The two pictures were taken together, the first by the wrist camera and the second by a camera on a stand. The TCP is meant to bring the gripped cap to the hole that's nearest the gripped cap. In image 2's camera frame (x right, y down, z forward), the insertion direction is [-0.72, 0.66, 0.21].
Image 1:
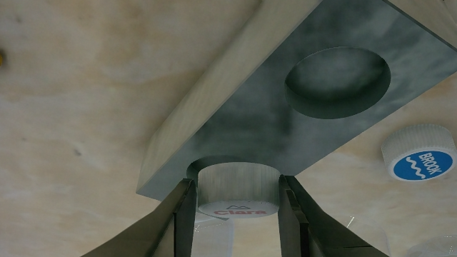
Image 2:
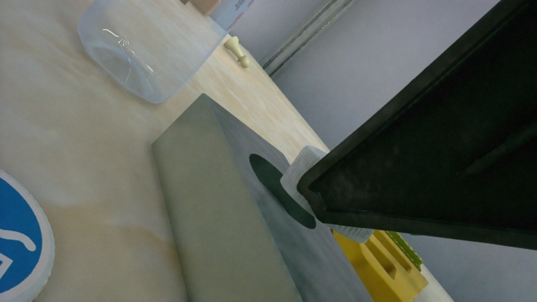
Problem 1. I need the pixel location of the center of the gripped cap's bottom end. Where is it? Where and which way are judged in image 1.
(239, 175)

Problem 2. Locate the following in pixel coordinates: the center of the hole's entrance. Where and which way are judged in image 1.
(223, 176)

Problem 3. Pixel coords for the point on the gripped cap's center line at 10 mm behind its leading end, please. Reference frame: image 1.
(239, 202)

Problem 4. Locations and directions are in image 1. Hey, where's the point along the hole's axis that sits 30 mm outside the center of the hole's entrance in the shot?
(220, 246)

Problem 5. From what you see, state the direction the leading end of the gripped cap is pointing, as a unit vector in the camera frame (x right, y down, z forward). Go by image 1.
[0.01, -0.91, 0.41]

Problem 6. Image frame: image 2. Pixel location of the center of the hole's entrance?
(283, 190)

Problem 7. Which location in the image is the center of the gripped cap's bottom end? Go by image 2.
(323, 208)

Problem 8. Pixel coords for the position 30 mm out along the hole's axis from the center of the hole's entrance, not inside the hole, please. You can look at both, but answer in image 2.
(354, 127)

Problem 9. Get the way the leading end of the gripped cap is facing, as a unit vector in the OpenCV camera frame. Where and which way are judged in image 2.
[-0.55, 0.82, 0.17]

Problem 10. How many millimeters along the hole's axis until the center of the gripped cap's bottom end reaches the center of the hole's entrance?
7 mm

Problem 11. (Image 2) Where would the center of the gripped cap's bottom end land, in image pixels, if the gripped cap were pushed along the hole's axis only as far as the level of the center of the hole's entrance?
(304, 224)

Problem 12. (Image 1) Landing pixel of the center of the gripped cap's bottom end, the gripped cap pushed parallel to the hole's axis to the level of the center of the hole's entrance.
(239, 159)

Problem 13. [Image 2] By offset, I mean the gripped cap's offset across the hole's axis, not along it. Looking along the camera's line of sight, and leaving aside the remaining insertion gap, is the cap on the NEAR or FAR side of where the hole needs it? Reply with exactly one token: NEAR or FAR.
NEAR

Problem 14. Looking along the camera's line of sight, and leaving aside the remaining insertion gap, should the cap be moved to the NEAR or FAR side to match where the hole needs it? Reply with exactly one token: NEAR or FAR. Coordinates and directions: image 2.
FAR

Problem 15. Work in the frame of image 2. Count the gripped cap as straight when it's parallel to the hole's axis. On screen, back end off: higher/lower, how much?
Higher, 13°

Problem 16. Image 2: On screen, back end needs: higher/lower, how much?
Lower, 13°

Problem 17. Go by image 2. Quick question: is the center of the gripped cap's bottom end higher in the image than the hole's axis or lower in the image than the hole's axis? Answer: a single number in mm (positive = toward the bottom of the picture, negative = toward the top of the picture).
12

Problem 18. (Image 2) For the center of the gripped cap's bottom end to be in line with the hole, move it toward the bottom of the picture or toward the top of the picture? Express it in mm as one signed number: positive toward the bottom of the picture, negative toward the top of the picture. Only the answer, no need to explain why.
-12

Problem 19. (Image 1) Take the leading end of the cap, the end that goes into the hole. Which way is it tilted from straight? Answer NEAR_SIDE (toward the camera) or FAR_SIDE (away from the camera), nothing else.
NEAR_SIDE
